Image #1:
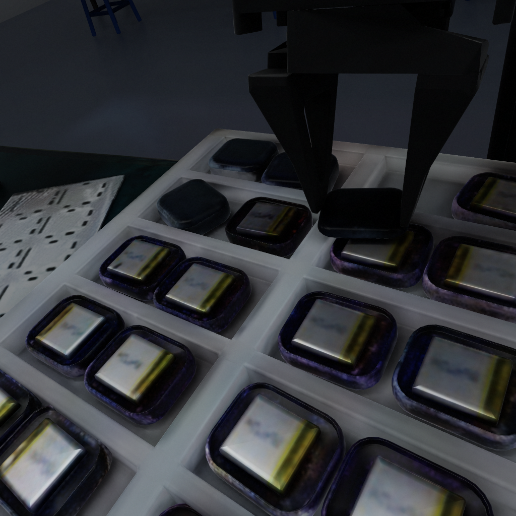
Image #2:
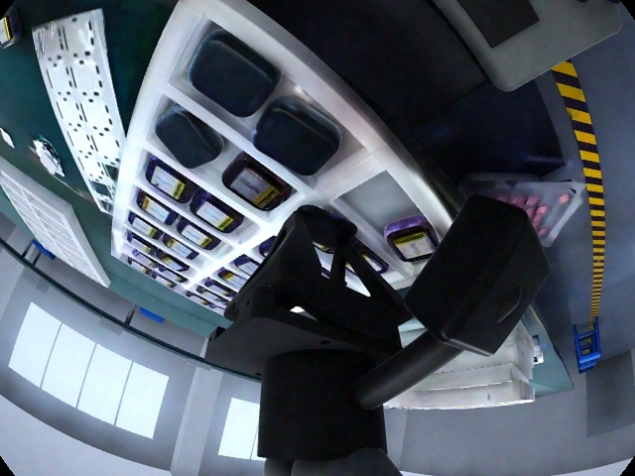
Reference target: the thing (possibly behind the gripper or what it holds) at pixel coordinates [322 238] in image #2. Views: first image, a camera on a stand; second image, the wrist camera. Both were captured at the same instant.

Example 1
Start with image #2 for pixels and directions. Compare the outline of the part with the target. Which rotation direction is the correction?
Clockwise
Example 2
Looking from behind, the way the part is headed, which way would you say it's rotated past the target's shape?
Counterclockwise.
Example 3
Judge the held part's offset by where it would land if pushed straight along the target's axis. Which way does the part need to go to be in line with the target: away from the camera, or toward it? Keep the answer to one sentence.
It needs to go away from the camera.
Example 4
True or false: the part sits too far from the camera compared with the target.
False
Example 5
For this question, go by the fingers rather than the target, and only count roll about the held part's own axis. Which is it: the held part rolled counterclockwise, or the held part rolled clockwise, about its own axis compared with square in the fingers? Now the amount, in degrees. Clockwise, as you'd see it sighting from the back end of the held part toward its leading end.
11.4 degrees counterclockwise
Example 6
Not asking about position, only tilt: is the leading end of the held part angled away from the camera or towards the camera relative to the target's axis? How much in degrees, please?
2.0 degrees towards
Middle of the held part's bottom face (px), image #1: (363, 213)
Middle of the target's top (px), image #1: (377, 241)
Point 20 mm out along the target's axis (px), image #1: (376, 210)
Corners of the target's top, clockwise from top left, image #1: (360, 219), (415, 230), (397, 266), (339, 252)
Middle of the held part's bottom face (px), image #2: (322, 227)
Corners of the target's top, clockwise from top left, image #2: (298, 234), (321, 222), (347, 242), (323, 251)
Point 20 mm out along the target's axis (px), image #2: (318, 259)
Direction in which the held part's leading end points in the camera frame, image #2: [0.18, -0.82, 0.55]
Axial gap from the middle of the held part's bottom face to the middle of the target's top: 4.5 mm
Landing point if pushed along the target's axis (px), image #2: (323, 222)
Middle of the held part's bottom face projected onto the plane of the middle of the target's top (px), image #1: (363, 219)
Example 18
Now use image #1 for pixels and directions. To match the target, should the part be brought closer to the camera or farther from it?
Closer
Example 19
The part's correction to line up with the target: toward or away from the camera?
Toward
